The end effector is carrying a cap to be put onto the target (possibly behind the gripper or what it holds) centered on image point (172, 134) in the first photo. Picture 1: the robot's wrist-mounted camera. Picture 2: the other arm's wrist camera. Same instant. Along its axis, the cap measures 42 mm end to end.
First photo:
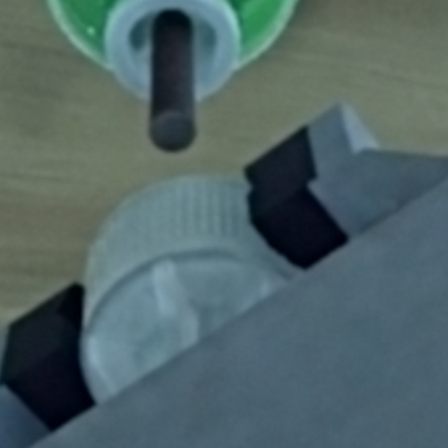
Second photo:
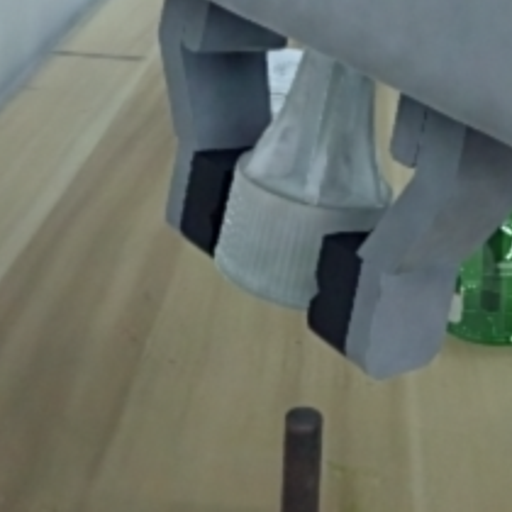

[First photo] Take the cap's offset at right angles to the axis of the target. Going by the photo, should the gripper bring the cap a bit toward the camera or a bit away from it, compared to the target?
A bit toward the camera, 2.9 mm.

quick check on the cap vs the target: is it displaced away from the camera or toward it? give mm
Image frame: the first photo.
away from the camera, 2.9 mm

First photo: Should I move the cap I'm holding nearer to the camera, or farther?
I should move it nearer.

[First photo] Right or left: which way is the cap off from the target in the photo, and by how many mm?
Right, 3.7 mm

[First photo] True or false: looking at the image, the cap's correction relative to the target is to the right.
False

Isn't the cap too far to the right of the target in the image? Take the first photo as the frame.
Yes

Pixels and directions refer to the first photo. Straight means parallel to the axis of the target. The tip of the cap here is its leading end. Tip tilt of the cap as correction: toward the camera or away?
As correction, the tip should be tilted 9.0° toward the camera.
